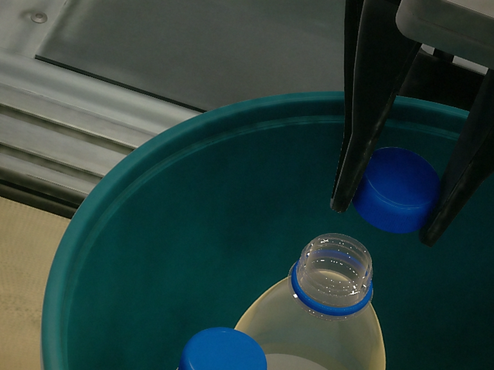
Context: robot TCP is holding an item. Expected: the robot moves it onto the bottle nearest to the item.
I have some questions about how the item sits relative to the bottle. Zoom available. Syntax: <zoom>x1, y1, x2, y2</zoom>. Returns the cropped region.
<zoom>270, 140, 480, 350</zoom>
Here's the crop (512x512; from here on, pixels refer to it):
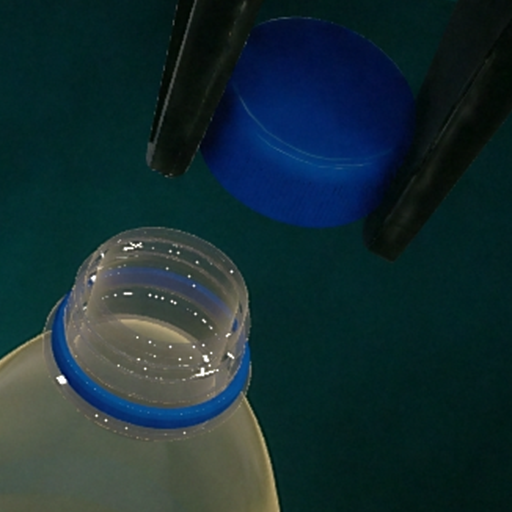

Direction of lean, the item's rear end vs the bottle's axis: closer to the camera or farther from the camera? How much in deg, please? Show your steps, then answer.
If it were straight, the item would be seen about 46° from end-on
It's seen about 42° from end-on
Its rear end leans 46 - 42 = 4° closer to the camera, so its bottom points farther from the camera
=> 4° closer

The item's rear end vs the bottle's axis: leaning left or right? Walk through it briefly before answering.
Bottom at (295, 144)
10 mm back along its center line: (315, 102)
If it were straight, that would be at (311, 97)
The difference has a component of 5.8 px right
At about 6.94 px/mm, that's 5.8 / 6.94 = 0.8 mm
Its rear end leans asin(0.8 / 10) = 5° that way, so its bottom points left
=> right

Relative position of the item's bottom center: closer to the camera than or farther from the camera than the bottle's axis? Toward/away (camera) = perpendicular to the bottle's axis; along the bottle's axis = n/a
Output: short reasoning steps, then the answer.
Bottom at (295, 144), bottle at (168, 287)
Gap along the axis ≈ 27.8 mm
Pushed straight on, it lands at (253, 270)
Its miss has a component of 41.9 px farther from the camera
Scale that way ≈ 4.76 px/mm
Offset = 41.9 / 4.76 = 8.8 mm
=> farther
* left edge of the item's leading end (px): (198, 107)
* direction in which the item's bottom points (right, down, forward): [-0.23, 0.62, 0.75]
